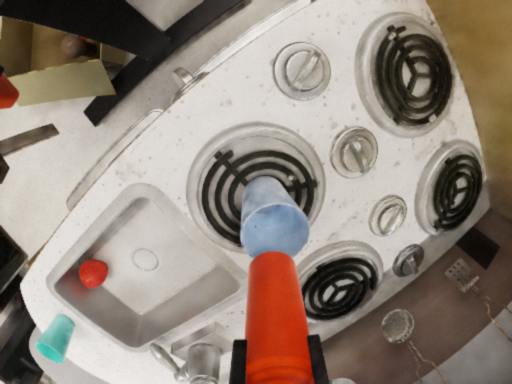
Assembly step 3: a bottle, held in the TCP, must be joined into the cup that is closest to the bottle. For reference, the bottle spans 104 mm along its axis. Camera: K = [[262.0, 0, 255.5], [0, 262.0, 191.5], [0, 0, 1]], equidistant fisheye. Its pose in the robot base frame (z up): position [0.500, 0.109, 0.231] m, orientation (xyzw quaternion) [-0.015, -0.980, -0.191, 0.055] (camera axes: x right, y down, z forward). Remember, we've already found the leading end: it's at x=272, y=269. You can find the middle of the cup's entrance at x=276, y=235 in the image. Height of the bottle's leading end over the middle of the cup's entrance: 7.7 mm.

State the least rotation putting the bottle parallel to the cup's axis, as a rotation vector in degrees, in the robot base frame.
[0, -7, 0]

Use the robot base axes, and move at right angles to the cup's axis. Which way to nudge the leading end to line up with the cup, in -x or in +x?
-x

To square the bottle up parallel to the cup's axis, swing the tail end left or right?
right

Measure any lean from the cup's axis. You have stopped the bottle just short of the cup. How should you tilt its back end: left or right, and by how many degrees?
Right, 7°

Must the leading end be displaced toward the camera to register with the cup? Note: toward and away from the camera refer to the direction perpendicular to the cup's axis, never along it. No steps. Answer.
yes

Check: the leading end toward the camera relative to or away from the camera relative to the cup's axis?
away
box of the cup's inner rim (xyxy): [242, 204, 308, 262]
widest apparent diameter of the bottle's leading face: 48 px
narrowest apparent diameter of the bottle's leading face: 36 px
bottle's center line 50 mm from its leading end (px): x=276, y=325
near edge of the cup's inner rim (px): x=267, y=205
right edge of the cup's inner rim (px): x=308, y=225
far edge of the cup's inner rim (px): x=283, y=260
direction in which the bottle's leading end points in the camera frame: [0.01, -0.38, 0.93]
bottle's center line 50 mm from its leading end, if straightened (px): x=287, y=324
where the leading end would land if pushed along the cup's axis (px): x=270, y=262
